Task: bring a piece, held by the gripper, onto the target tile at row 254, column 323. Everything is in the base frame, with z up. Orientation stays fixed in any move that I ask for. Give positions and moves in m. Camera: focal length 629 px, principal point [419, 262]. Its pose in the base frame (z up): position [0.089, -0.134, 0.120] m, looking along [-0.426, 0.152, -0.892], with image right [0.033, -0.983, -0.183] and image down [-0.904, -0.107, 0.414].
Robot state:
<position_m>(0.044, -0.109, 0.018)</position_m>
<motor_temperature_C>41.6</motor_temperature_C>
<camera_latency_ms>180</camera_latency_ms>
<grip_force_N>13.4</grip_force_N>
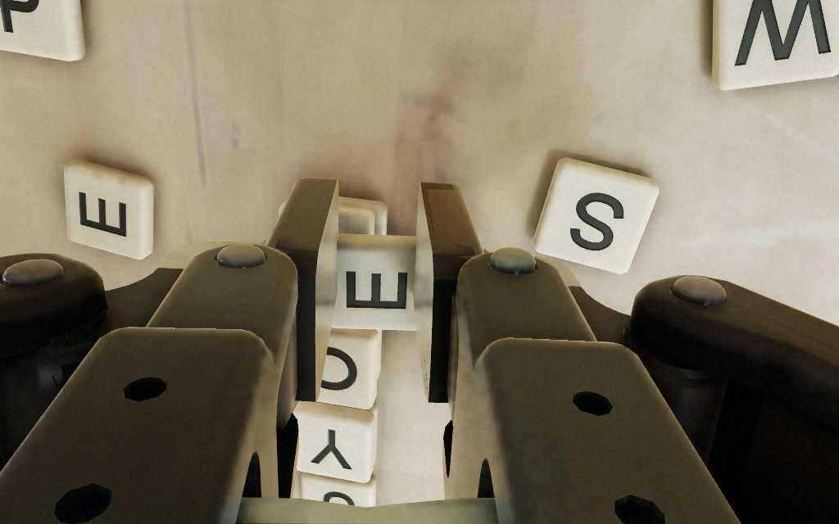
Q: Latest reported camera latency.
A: 180 ms
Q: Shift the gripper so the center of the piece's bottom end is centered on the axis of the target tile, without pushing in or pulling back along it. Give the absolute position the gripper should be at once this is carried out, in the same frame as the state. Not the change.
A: (0.045, -0.096, 0.018)
